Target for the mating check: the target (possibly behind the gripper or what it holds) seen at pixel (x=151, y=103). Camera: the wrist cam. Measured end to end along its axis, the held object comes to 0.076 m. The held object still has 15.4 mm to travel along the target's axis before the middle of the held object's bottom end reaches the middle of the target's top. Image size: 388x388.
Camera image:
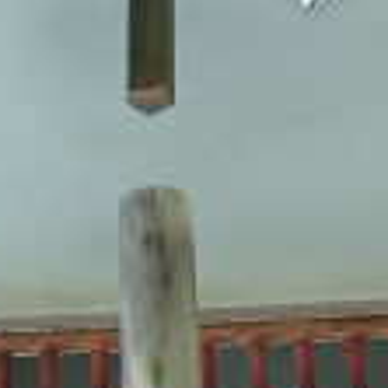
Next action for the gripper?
Swing the held object's tail end 7 degrees farther from the camera, pivoting on its leading end. Shift the held object 0.7 cm closer to the camera. Then guide it straight on.
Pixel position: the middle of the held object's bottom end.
[155, 206]
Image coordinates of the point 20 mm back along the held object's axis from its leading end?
[159, 312]
